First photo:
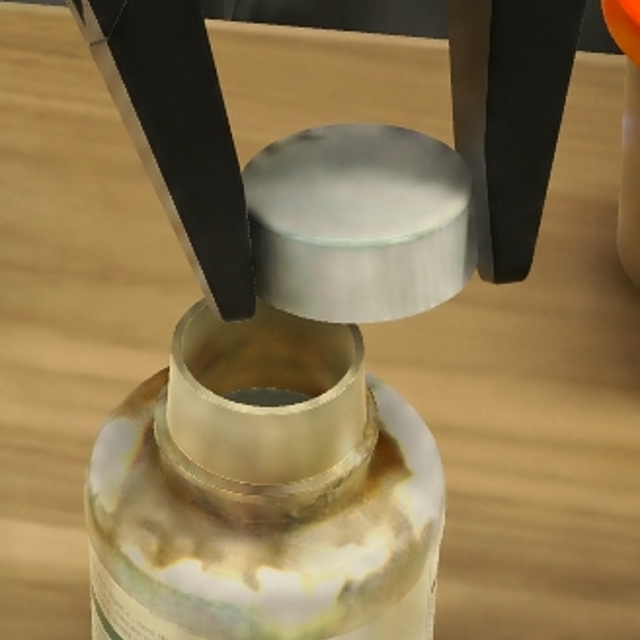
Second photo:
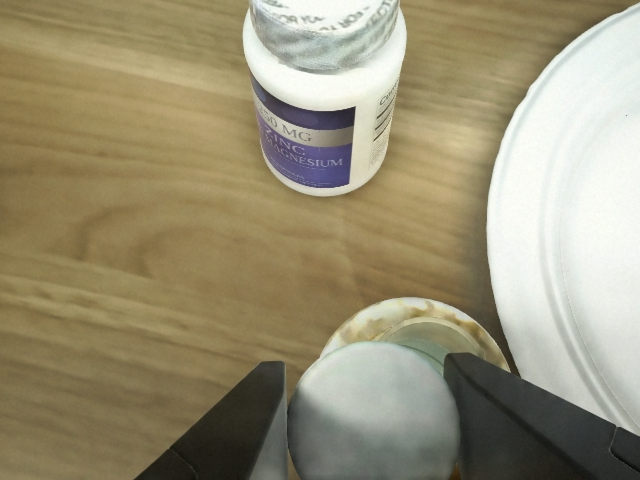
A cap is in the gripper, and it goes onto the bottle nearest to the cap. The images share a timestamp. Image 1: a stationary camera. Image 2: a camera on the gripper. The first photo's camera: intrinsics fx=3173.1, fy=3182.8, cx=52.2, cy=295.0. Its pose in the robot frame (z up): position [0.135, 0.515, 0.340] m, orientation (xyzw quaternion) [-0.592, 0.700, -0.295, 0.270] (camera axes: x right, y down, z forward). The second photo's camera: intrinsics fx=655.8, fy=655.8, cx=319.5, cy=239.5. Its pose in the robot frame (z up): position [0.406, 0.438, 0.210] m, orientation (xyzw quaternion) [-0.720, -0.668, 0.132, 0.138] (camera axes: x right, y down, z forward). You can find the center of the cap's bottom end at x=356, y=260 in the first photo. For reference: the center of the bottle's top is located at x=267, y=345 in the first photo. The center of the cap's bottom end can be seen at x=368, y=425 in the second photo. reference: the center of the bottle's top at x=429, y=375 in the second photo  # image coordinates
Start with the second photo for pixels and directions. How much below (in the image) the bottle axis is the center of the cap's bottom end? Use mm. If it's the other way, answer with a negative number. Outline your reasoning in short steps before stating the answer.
Lower end at x=368, y=425, bottle at x=429, y=375
Gap along the axis ≈ 3.7 mm
Pushed straight on, it lands at x=366, y=427
Its miss has a component of 52.1 px toward the bottom of the picture
Scale that way ≈ 5.88 px/mm
Offset = 52.1 / 5.88 = 8.9 mm
=> 8.9

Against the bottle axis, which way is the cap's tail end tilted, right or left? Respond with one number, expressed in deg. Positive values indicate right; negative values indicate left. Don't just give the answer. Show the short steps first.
Lower end at x=368, y=425
10 mm back along its center line: x=373, y=429
If it were straight, that would be at x=372, y=418
The difference has a component of 1.5 px right
At about 6.61 px/mm, that's 1.5 / 6.61 = 0.2 mm
Its tail end leans asin(0.2 / 10) = 1° that way, so its lower end points left
=> 1

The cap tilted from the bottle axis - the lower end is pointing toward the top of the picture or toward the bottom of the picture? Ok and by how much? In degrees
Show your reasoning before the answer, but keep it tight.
Lower end at x=368, y=425
10 mm back along its center line: x=373, y=429
If it were straight, that would be at x=372, y=418
The difference has a component of 11.4 px toward the bottom of the picture
At about 6.82 px/mm, that's 11.4 / 6.82 = 1.7 mm
Its tail end leans asin(1.7 / 10) = 10° that way, so its lower end points toward the top of the picture
=> up, 10 degrees

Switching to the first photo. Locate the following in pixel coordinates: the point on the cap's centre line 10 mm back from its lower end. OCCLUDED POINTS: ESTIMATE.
x=355, y=185

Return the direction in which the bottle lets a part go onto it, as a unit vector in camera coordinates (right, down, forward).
[0.03, 0.73, 0.68]

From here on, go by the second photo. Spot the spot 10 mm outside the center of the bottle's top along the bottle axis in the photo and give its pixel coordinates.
x=438, y=364

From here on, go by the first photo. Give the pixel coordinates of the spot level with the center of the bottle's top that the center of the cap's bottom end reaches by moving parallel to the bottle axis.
x=355, y=284

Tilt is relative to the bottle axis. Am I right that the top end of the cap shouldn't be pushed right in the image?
No
